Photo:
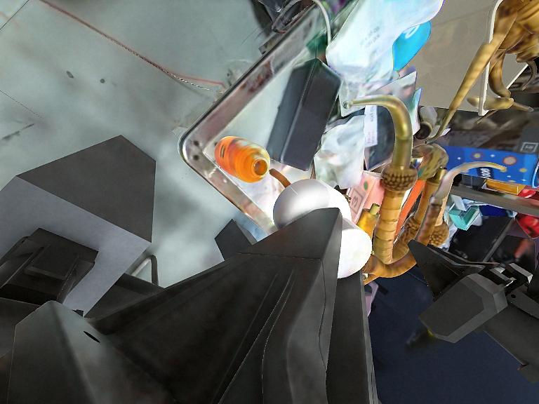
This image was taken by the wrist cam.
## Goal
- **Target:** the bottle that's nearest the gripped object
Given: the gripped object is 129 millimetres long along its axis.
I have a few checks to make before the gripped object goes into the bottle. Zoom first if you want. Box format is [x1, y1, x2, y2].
[220, 120, 320, 220]
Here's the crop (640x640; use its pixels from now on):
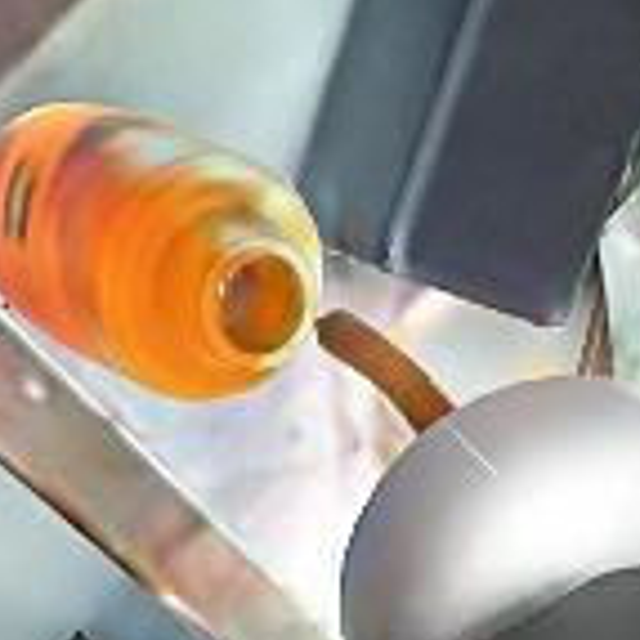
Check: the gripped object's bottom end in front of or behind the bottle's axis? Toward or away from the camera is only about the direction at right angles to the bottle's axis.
Behind
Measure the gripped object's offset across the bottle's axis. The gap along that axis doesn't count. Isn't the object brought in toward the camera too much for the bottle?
No
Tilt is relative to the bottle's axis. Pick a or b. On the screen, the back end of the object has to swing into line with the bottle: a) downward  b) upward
b
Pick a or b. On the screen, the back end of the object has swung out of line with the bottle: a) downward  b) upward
a
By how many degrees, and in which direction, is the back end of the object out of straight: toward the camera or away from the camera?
14°, toward the camera
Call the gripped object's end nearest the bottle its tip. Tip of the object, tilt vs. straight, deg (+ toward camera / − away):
-14°
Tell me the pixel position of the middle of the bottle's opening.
[262, 305]
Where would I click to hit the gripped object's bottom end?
[336, 330]
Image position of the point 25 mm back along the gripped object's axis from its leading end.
[376, 372]
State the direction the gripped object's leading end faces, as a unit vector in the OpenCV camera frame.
[-0.20, -0.36, 0.91]
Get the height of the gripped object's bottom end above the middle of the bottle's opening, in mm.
9.2
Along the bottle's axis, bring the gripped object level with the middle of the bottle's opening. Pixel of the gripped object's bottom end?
[309, 317]
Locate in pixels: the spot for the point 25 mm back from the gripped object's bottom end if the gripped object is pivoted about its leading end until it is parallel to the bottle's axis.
[424, 370]
